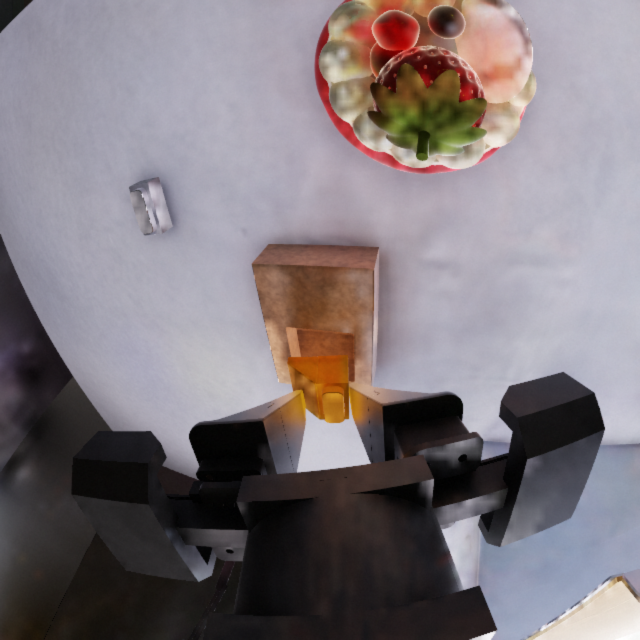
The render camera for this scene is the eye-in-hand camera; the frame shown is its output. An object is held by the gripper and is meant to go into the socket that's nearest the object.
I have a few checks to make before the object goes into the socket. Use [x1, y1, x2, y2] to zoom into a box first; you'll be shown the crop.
[260, 330, 380, 450]
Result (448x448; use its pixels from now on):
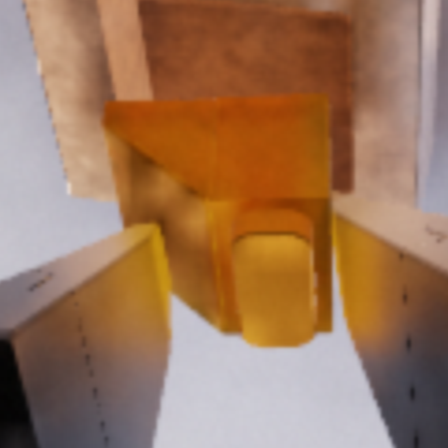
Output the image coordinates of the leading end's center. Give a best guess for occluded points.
x=224, y=171
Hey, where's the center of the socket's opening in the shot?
x=230, y=97
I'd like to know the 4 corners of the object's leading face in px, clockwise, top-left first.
x=103, y=97, x=328, y=92, x=332, y=236, x=132, y=239
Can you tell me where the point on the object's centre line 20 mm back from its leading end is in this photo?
x=218, y=277
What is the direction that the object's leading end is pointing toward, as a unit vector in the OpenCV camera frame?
[0.04, -0.62, 0.78]
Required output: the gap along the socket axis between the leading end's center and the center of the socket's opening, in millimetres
4 mm
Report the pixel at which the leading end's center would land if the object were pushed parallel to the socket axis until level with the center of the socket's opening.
x=230, y=153
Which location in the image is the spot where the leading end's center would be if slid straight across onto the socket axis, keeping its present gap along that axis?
x=224, y=115
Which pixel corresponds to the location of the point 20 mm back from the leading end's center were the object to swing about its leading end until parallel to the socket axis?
x=189, y=274
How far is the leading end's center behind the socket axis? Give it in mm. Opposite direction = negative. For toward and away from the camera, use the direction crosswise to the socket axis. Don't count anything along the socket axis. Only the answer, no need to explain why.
12
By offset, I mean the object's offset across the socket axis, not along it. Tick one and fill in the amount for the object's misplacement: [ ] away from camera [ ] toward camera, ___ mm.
Away from camera, 12 mm
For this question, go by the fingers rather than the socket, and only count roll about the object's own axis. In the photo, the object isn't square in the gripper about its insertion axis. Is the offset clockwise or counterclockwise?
Clockwise
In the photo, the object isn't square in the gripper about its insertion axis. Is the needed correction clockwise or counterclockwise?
Counterclockwise
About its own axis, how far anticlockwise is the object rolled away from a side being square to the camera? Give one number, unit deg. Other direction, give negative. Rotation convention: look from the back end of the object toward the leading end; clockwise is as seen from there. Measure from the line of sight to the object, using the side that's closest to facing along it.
6
